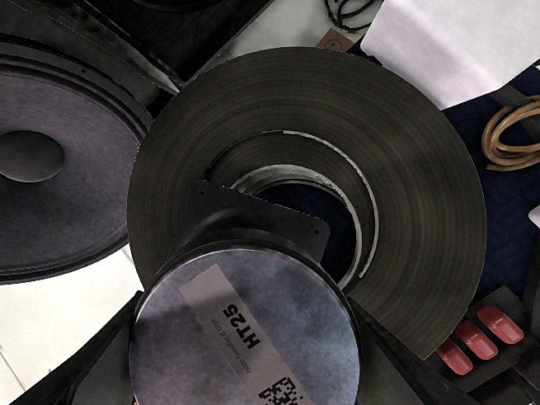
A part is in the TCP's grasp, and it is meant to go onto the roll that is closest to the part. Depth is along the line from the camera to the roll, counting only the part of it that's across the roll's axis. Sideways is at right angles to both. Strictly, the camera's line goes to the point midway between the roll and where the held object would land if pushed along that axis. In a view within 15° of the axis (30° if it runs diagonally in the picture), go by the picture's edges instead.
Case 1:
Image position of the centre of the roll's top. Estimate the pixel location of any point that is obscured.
(278, 221)
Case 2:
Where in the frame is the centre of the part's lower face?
(239, 266)
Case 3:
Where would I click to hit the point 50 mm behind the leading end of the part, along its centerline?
(240, 306)
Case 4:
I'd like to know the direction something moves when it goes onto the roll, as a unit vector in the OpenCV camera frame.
[0.25, -0.01, 0.97]
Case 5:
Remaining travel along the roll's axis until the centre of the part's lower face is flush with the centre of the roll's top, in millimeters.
Unclear when looking along the axis: roughly 0 to 19 mm. A look from the side would settle it.
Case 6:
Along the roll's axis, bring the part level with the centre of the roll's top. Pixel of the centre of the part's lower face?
(243, 259)
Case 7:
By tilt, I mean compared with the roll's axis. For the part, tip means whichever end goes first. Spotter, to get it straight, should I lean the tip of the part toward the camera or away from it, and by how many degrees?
Toward the camera, 5°
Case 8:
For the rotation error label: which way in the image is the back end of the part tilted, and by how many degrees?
Right, 10°
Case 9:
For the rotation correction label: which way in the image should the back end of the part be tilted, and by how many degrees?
Left, 10°
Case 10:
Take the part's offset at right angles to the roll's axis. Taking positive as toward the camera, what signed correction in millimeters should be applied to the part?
+34.4 mm
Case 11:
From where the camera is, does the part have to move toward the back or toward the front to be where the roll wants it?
front
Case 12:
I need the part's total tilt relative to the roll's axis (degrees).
12°
